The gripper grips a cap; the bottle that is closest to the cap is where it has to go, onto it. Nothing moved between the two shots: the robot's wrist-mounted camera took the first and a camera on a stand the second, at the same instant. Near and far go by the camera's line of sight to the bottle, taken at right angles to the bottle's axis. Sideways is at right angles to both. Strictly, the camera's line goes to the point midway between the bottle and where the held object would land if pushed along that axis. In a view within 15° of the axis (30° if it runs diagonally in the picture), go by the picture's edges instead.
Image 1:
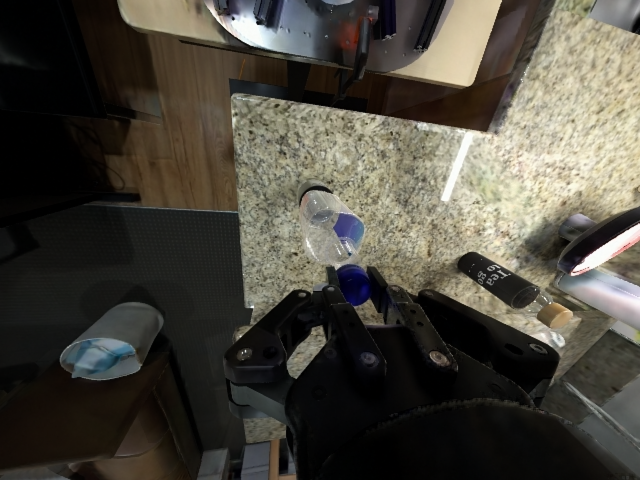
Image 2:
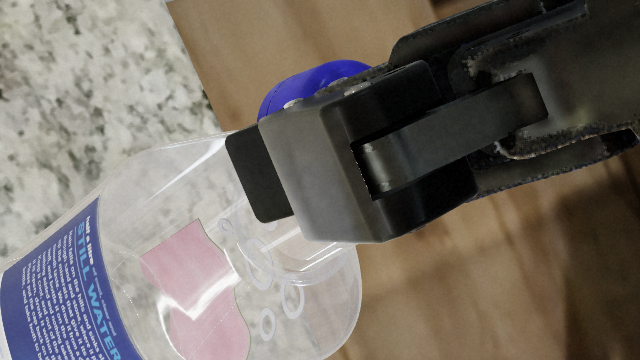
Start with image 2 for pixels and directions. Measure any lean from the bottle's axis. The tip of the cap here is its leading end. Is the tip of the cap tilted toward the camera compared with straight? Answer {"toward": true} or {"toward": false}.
{"toward": true}

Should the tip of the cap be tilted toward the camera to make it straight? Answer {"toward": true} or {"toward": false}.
{"toward": false}

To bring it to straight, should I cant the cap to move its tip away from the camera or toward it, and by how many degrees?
Tip away from the camera, 5.4°

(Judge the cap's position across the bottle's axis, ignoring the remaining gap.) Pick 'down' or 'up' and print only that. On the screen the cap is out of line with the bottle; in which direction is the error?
up

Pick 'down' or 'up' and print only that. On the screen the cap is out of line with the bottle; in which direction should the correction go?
down

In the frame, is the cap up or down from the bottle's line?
It's up from the line in the frame.

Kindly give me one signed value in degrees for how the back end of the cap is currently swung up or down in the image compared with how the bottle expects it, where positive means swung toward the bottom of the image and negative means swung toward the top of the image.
+7.8°
